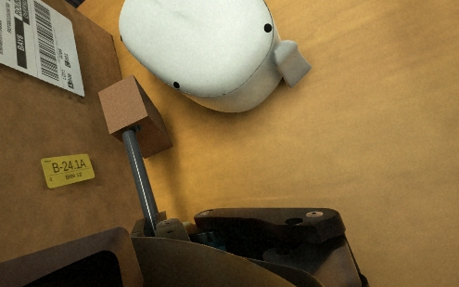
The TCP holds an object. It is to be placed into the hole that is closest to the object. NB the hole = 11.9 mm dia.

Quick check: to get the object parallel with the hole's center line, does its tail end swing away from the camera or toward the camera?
Away

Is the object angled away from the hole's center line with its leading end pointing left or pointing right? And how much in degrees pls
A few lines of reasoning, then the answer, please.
Leading end at [128, 133]
50 mm back along its center line: [144, 188]
If it were straight, that would be at [146, 189]
The difference has a component of 1.6 px left
At about 1.35 px/mm, that's 1.6 / 1.35 = 1.2 mm
Its tail end leans asin(1.2 / 50) = 1° that way, so its leading end points right
=> Right, 1°
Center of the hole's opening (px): [134, 129]
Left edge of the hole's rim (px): [128, 131]
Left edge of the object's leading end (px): [122, 134]
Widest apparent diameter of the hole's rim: 14 px
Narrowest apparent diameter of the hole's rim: 7 px
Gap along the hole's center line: 2.7 mm
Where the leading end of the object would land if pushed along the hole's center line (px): [127, 130]
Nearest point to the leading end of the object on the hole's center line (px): [135, 132]
